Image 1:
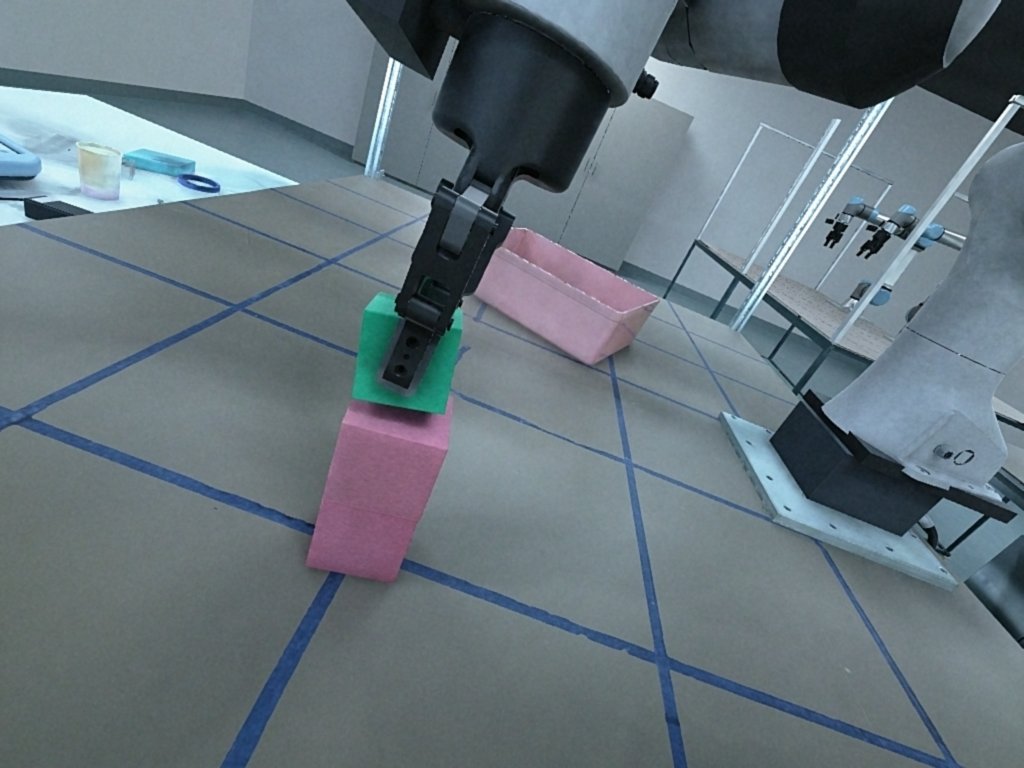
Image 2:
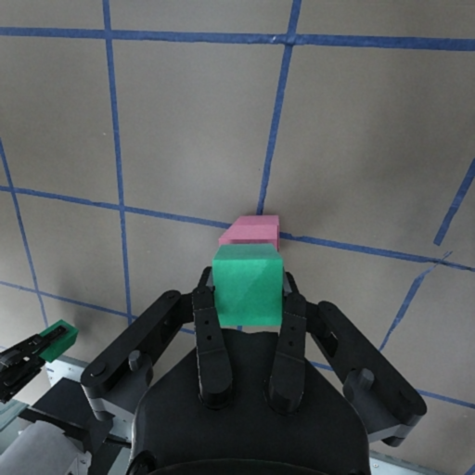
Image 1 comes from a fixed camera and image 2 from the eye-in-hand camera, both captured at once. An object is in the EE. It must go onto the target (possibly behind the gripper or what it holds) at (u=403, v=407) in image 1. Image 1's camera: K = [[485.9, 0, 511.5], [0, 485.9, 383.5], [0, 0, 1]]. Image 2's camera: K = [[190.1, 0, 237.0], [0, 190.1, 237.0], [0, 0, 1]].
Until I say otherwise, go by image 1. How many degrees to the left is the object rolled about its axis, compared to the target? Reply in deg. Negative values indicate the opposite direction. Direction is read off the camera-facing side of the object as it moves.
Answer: 1
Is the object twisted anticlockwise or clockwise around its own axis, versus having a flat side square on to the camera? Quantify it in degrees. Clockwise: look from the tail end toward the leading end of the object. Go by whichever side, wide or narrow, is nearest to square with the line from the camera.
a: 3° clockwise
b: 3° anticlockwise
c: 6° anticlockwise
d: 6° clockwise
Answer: a
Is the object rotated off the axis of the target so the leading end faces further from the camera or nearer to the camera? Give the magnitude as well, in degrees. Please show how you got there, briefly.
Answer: Leading end at (403, 390)
10 mm back along its center line: (406, 375)
If it were straight, that would be at (408, 376)
The difference has a component of 1.4 px further from the camera
At about 0.87 px/mm, that's 1.4 / 0.87 = 1.6 mm
Its tail end leans asin(1.6 / 10) = 9° that way, so its leading end points nearer to the camera
Answer: Nearer, 9°
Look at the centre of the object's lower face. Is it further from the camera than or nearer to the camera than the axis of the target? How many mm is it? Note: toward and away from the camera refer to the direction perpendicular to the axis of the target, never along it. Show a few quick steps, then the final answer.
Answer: Image 1: leading end at (403, 390), target at (403, 407)
Image 2: leading end at (246, 269), target at (248, 267)
Let g be the gap along the axis, d the offset away from image 1's camera, and s the offset to the right in image 1
s ≈ -2.9 mm
In image 1 it looks 9.2 mm out along the axis: 0.83 g + 0.56 d = 9.2
In image 2 it looks -0.4 mm across the axis (right is positive): 0.96 d + 0.27 s = -0.4
Solving: g = 10.8 mm, d = 0.4 mm
Answer: Further, 0.4 mm
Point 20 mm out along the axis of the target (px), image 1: (412, 379)
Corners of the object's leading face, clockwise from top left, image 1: (367, 369), (447, 384), (444, 415), (351, 399)
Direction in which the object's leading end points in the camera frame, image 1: [-0.23, 0.91, 0.33]
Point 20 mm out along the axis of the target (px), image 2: (245, 276)
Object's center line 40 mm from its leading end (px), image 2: (247, 288)
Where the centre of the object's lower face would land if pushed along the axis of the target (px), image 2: (248, 264)
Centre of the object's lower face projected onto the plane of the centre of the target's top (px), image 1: (399, 405)
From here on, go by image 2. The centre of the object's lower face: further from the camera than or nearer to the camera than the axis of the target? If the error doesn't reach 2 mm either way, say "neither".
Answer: Nearer
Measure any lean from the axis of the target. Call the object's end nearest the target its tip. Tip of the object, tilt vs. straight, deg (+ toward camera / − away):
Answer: -9°
